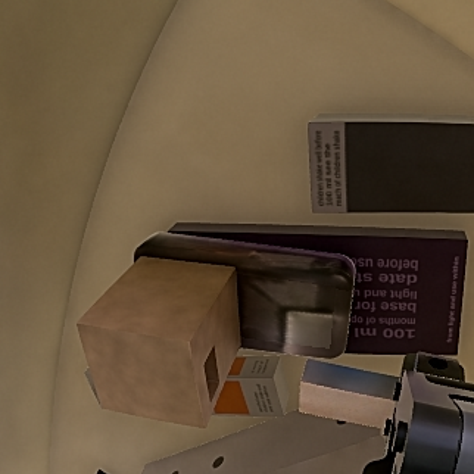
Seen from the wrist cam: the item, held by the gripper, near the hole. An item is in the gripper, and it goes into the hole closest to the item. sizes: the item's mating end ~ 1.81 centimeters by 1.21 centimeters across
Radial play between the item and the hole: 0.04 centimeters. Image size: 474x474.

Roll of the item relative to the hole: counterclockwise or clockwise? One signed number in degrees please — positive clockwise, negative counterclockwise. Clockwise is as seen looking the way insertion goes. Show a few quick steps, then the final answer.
Across its leading end, its midline runs from [299, 397] to [306, 373]
Matched to the hole, that would run from [299, 395] to [306, 375]
So it's rolled about 9° counterclockwise
=> -9

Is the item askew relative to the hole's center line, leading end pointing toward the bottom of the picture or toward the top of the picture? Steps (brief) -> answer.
Leading end at [302, 385]
30 mm back along its center line: [382, 401]
If it were straight, that would be at [383, 392]
The difference has a component of 9.3 px toward the bottom of the picture
At about 2.67 px/mm, that's 9.3 / 2.67 = 3.5 mm
Its back end leans asin(3.5 / 30) = 7° that way, so its leading end points toward the top of the picture
=> Up

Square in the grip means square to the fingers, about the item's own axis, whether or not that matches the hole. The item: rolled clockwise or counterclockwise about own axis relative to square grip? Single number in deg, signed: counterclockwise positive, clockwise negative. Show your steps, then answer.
Across its leading end, its midline runs from [299, 397] to [306, 373]
Square in the fingers, that would run from [299, 395] to [305, 375]
So it's rolled about 11° counterclockwise
=> 11

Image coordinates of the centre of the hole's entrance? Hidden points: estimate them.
[212, 374]

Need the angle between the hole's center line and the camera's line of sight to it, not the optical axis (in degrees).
72

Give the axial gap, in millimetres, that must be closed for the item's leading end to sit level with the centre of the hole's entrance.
35.6 mm

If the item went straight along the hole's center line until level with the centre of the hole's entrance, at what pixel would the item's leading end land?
[211, 374]

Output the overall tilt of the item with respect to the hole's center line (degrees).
7
